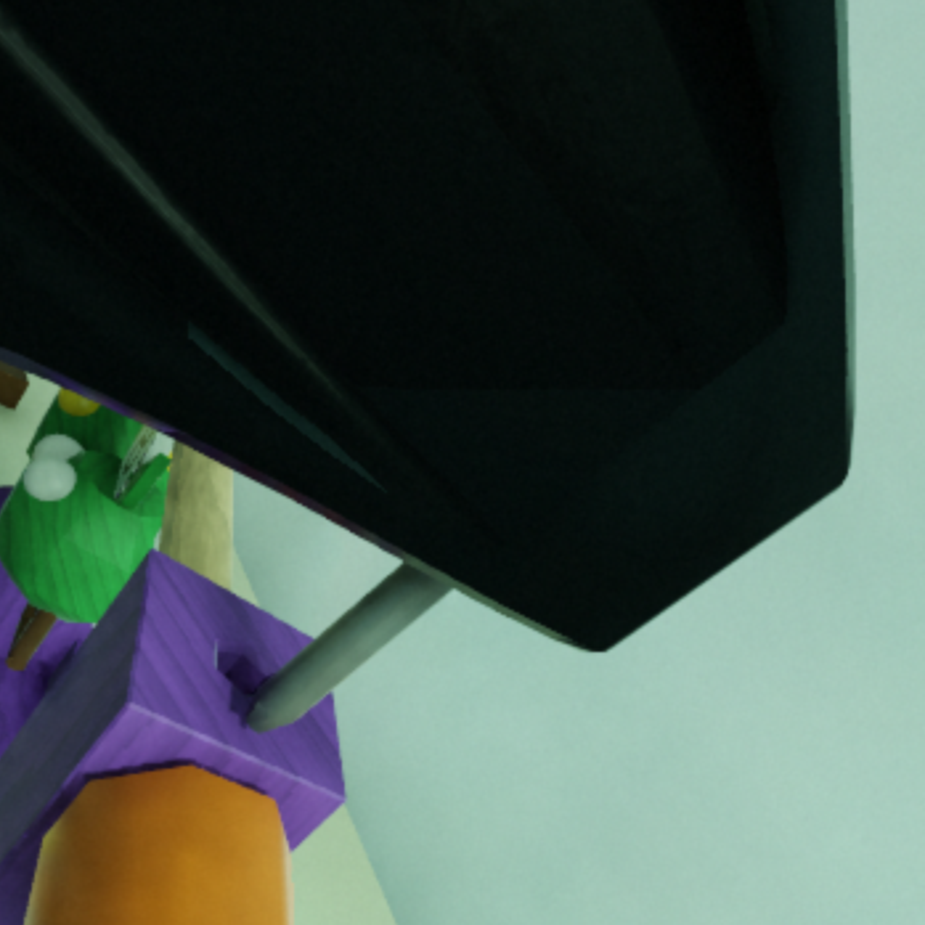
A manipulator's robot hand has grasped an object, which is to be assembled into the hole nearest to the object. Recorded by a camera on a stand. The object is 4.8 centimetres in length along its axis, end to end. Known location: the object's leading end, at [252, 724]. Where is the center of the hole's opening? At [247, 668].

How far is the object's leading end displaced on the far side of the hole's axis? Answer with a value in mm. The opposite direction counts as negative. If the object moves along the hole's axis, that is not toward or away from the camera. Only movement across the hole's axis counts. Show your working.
Bottom at [252, 724], hole at [247, 668]
Gap along the axis ≈ 0.6 mm
Pushed straight in, it lands at [248, 729]
Its miss has a component of 44.7 px closer to the camera
Scale that way ≈ 5.89 px/mm
Offset = 44.7 / 5.89 = 7.6 mm
Final answer: -7.6
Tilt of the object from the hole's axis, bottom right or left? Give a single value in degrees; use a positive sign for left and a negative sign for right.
7
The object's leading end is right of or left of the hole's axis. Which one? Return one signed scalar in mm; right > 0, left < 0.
3.8
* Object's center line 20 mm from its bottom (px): [420, 583]
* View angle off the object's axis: 61°
